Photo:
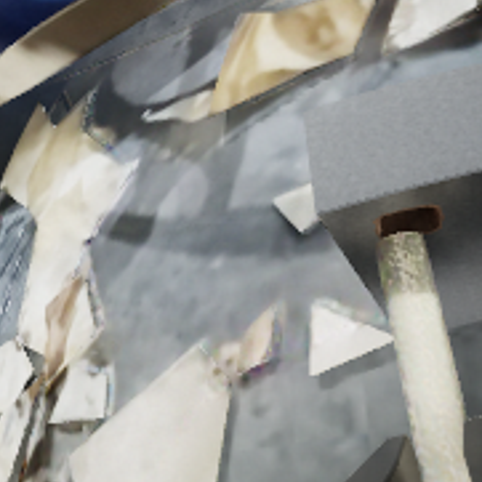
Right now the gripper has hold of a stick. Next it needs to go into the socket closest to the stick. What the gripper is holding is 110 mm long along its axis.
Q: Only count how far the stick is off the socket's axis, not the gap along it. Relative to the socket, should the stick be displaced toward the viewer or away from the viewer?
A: Toward the viewer
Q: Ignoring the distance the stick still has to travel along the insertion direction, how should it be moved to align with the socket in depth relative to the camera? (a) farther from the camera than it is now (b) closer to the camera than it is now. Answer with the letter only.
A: b
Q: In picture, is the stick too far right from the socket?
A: No
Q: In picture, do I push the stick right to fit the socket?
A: Yes
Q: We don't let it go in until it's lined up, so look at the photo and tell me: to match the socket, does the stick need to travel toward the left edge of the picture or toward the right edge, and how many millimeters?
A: Toward the right edge, 3 mm
